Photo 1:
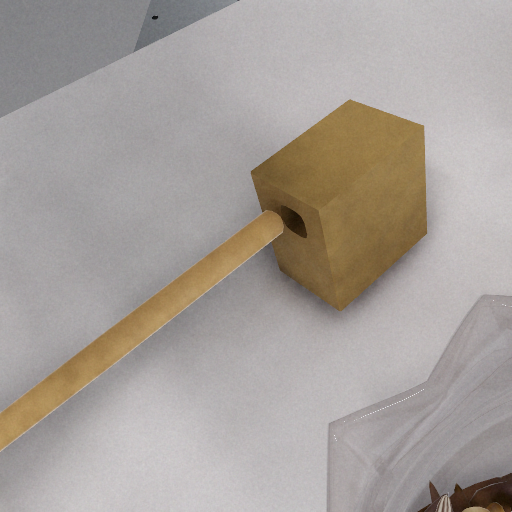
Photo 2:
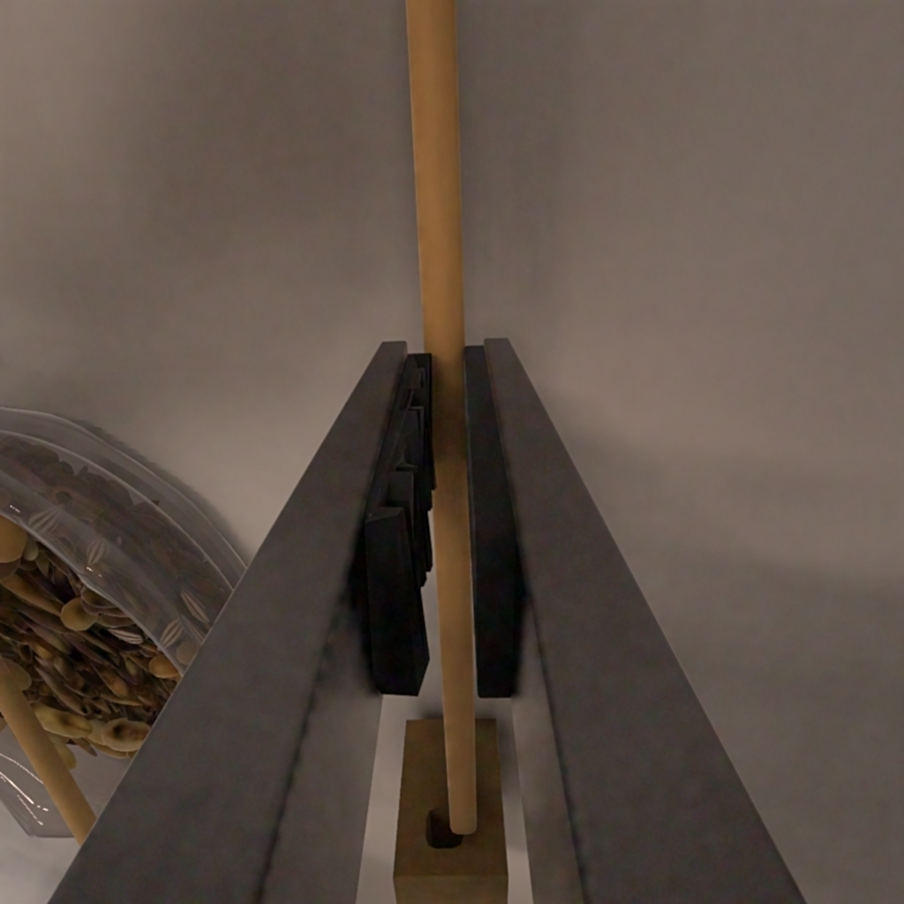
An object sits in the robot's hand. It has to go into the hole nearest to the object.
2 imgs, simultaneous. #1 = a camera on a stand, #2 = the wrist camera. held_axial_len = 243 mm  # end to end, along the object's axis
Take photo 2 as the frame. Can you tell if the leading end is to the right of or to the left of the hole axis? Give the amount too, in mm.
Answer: right, 5.1 mm

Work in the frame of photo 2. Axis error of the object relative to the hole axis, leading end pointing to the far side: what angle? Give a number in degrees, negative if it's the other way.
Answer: 1

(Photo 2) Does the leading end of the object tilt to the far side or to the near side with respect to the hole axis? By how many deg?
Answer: far side, 1°
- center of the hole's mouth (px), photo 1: (293, 221)
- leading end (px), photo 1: (276, 219)
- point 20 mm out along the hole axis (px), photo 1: (242, 262)
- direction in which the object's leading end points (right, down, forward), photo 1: [0.74, -0.58, 0.34]
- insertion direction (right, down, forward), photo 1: [0.74, -0.59, 0.33]
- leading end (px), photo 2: (463, 821)
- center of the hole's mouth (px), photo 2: (444, 827)
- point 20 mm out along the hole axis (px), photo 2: (441, 782)
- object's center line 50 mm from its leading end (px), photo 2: (458, 697)
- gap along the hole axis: 2.2 mm
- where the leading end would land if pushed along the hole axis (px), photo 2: (463, 826)
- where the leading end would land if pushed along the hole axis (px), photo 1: (282, 215)

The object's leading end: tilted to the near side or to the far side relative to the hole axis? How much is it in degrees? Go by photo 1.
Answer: far side, 1°
